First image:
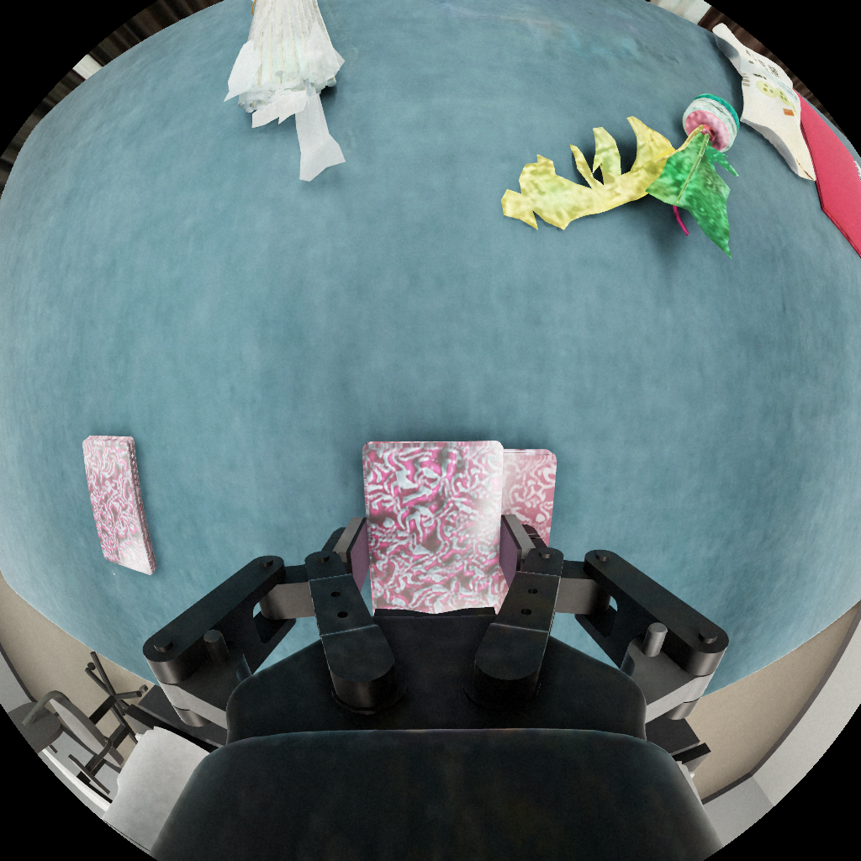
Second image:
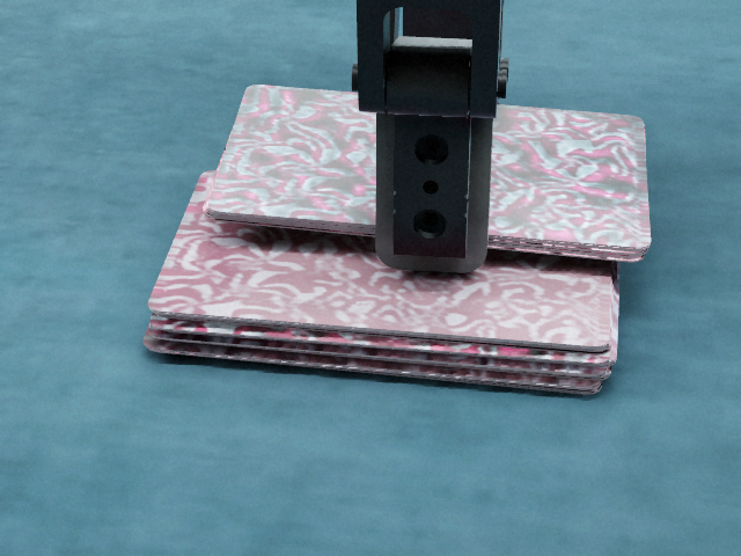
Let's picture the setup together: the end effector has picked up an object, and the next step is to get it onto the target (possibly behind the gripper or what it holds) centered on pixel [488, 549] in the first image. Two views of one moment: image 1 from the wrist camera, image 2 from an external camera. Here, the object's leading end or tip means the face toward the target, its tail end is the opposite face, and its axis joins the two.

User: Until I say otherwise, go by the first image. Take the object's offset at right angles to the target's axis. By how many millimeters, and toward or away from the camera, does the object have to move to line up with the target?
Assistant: 10.0 mm away from the camera.
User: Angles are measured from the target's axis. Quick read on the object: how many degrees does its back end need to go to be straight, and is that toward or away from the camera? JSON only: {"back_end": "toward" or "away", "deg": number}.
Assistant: {"back_end": "away", "deg": 1.6}
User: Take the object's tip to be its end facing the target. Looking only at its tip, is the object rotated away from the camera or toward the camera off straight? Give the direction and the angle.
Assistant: Away from the camera, 1.6°
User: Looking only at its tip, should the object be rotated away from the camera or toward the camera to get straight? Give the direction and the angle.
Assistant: Toward the camera, 1.6°
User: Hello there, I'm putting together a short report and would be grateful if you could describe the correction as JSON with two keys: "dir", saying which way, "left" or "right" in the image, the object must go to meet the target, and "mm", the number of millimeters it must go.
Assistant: {"dir": "right", "mm": 23.9}
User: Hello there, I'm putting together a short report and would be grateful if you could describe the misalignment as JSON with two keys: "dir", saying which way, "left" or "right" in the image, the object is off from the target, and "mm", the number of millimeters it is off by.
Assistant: {"dir": "left", "mm": 23.9}
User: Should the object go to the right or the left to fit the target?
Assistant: It should go to the right.
